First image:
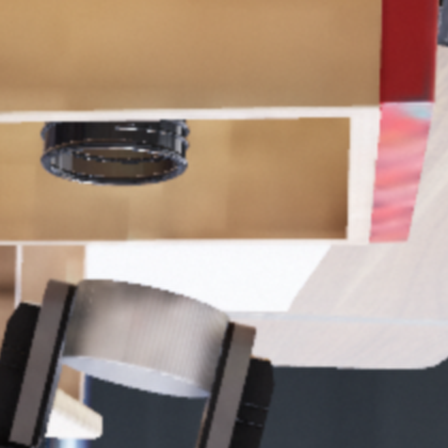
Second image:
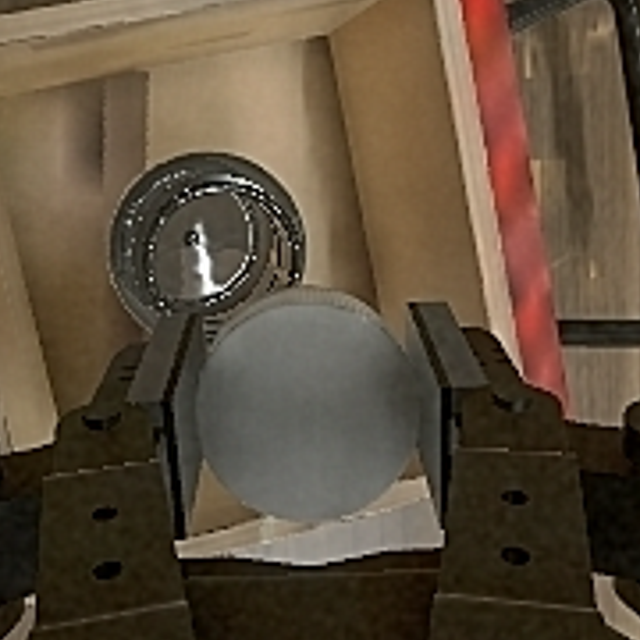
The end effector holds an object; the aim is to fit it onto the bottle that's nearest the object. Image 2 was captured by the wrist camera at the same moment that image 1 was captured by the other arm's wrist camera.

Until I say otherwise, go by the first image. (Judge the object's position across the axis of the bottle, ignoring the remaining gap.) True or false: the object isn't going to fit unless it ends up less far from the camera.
True
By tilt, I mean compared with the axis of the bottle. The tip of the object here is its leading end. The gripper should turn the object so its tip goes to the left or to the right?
So the tip goes to the left.
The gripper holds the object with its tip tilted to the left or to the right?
The tip is tilted to the right.
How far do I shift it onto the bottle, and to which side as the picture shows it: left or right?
10 mm to the left
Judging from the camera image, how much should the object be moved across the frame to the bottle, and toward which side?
10 mm toward the left
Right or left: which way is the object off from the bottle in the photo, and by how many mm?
Right, 10 mm
